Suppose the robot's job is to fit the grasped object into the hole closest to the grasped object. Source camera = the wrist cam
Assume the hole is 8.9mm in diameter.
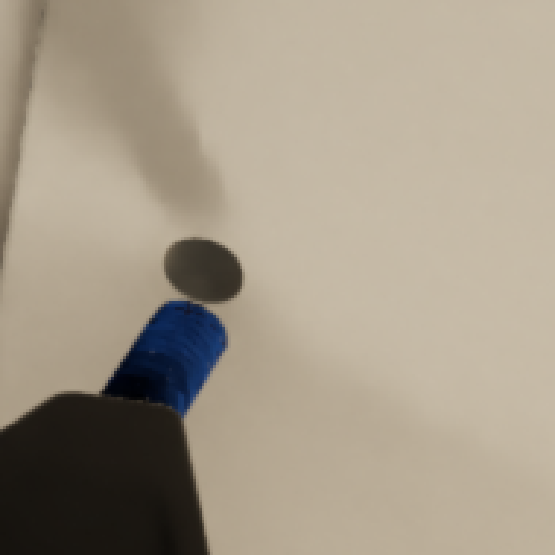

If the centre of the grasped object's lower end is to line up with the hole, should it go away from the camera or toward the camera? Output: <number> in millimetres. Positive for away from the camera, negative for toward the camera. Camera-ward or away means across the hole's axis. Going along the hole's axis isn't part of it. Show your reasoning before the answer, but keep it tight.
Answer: Leading end at [190, 330], hole at [202, 271]
Gap along the axis ≈ 11.8 mm
Pushed straight in, it lands at [219, 260]
Its miss has a component of 16.7 px toward the camera
Scale that way ≈ 6.77 px/mm
Offset = 16.7 / 6.77 = 2.5 mm
Final answer: 2.5
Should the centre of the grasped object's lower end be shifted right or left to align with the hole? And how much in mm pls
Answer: left, 1.2 mm
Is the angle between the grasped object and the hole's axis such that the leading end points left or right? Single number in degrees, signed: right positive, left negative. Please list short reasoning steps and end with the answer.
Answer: Leading end at [190, 330]
10 mm back along its center line: [152, 389]
If it were straight, that would be at [163, 395]
The difference has a component of 11.6 px left
At about 10.0 px/mm, that's 11.6 / 10.0 = 1.2 mm
Its back end leans asin(1.2 / 10) = 7° that way, so its leading end points right
Final answer: 7
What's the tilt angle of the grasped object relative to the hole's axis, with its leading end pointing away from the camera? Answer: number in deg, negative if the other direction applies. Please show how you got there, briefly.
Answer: Leading end at [190, 330]
10 mm back along its center line: [152, 389]
If it were straight, that would be at [163, 395]
The difference has a component of 1.0 px toward the camera
At about 6.84 px/mm, that's 1.0 / 6.84 = 0.1 mm
Its back end leans asin(0.1 / 10) = 1° that way, so its leading end points away from the camera
Final answer: 1
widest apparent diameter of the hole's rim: 82 px
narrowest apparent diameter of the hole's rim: 60 px
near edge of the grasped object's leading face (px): [202, 303]
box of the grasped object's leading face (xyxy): [153, 298, 227, 362]
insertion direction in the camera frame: [0.28, -0.66, 0.70]
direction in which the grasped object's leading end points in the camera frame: [0.39, -0.60, 0.70]
